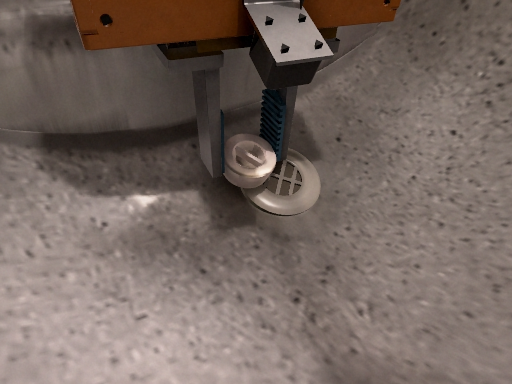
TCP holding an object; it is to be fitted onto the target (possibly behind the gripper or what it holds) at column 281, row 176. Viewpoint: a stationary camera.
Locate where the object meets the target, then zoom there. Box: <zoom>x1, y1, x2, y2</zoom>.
<zoom>120, 70, 360, 310</zoom>
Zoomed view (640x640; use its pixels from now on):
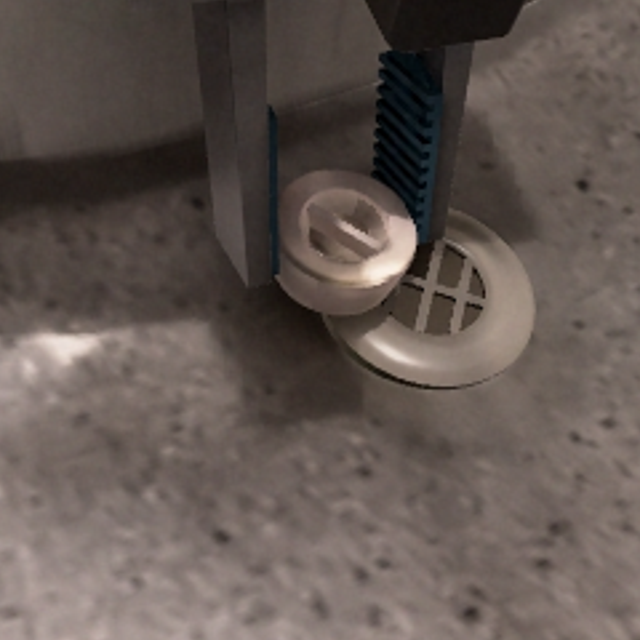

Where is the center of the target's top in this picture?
[430, 283]

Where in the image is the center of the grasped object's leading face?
[333, 263]

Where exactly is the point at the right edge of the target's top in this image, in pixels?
[528, 321]

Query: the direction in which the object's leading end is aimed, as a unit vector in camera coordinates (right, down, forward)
[-0.20, 0.51, 0.84]

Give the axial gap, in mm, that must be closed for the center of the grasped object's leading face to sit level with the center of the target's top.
1.4 mm

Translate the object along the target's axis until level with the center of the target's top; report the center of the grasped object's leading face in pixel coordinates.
[332, 266]

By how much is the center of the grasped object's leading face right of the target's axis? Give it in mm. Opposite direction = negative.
-25.0

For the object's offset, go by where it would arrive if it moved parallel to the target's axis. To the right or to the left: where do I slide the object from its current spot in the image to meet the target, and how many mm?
To the right, 25.0 mm

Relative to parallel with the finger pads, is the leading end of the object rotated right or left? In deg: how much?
Left, 1°

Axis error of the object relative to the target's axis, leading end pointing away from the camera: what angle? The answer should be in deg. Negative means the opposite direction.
1
